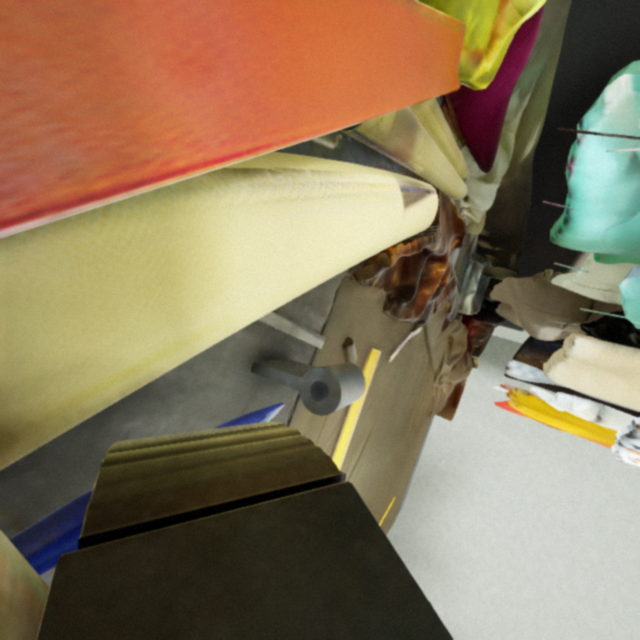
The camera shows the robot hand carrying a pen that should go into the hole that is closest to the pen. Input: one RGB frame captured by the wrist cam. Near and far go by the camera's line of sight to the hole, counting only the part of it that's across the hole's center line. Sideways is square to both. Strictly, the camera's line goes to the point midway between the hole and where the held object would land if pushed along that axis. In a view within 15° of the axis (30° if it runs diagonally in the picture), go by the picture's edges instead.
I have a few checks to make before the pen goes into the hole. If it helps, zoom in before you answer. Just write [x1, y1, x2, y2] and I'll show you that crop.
[240, 360, 350, 470]
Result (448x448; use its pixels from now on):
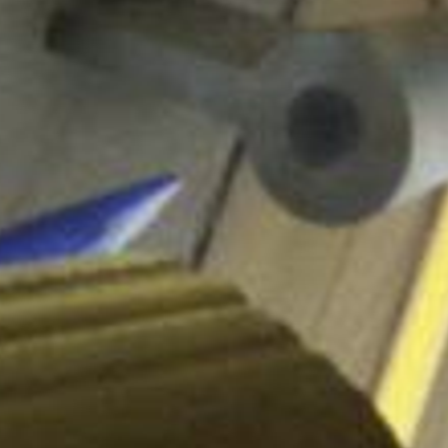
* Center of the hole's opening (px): (323, 127)
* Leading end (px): (175, 180)
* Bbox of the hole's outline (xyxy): [286, 84, 362, 171]
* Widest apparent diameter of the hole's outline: 88 px
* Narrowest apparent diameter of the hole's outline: 75 px
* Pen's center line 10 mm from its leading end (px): (96, 227)
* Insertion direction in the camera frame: [0.45, 0.05, 0.89]
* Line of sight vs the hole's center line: 29°
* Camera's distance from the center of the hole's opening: 13.8 cm
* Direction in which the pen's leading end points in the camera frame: [0.52, -0.14, 0.84]
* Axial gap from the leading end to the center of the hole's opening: 27 mm
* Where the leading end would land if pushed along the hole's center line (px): (322, 131)
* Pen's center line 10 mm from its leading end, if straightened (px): (103, 204)

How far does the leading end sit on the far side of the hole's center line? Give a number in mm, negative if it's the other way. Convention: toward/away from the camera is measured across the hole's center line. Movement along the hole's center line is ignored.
0

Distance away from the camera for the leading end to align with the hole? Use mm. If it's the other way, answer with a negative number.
0

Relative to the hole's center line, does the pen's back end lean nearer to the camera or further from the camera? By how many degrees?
Further, 8°

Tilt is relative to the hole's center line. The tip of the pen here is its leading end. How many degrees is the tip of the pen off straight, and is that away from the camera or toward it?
8°, toward the camera
